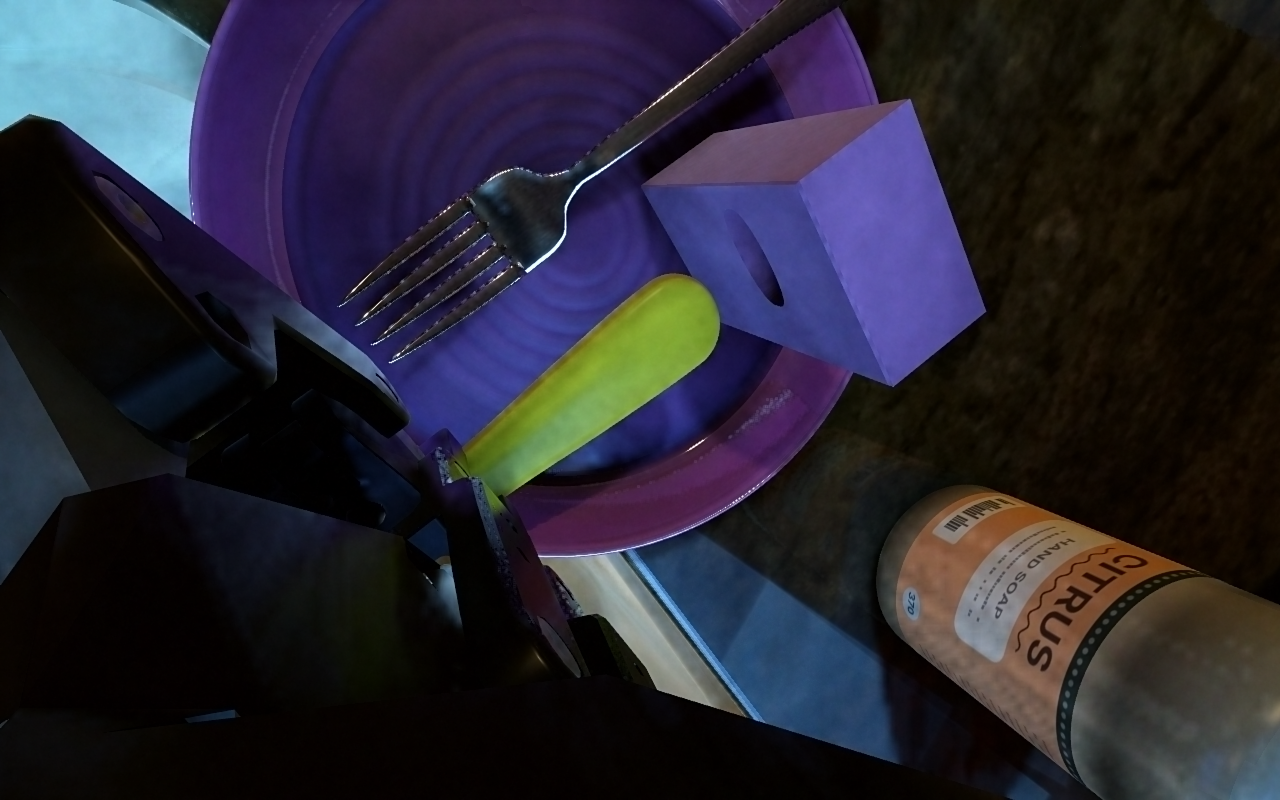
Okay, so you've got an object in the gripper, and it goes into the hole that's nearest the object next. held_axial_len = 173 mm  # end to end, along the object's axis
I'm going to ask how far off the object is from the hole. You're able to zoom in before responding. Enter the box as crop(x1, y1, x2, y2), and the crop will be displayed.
crop(420, 150, 850, 580)
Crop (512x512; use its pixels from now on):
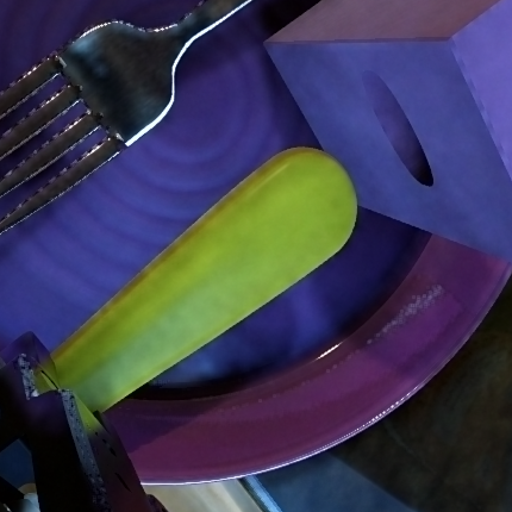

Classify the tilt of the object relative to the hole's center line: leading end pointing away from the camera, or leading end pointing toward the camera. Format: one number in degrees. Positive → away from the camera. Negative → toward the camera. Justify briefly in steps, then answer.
If it were straight, the object would be seen about 73° from end-on
It's seen about 73° from end-on
Its tail end leans 73 - 73 = 0°
Answer: 0

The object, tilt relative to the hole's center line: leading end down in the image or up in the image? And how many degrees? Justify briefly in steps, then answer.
Leading end at x=346, y=173
50 mm back along its center line: x=139, y=332
If it were straight, that would be at x=138, y=330
The difference has a component of 2.5 px down in the image
At about 5.38 px/mm, that's 2.5 / 5.38 = 0.5 mm
Its tail end leans asin(0.5 / 50) = 1° that way, so its leading end points up in the image
Answer: up, 1°

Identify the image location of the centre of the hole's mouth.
x=398, y=130

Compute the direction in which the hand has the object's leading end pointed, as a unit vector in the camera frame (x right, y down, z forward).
[0.78, -0.61, 0.11]

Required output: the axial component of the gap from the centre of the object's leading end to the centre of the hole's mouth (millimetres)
14.2 mm

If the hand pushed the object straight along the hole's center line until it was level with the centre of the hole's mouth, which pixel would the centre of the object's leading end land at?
x=402, y=131
